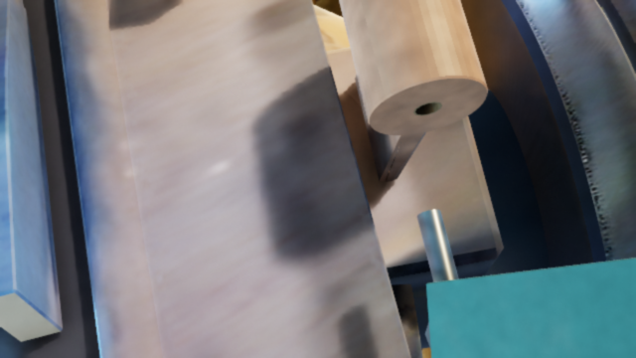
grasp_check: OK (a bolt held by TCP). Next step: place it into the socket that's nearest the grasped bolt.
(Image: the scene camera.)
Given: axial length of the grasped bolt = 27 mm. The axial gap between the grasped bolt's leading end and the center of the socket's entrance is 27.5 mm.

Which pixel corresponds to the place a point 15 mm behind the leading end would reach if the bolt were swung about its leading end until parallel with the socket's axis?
(443, 271)

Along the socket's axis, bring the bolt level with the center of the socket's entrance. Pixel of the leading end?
(403, 115)

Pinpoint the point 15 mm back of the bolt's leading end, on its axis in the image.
(443, 271)

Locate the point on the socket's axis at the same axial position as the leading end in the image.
(454, 207)

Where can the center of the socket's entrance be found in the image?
(427, 108)

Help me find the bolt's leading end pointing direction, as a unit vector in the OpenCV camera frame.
[-0.19, -0.92, 0.34]

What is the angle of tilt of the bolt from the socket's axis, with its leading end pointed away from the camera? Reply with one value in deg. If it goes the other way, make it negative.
0

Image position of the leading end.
(428, 213)

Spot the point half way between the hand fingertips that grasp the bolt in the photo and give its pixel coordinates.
(459, 338)
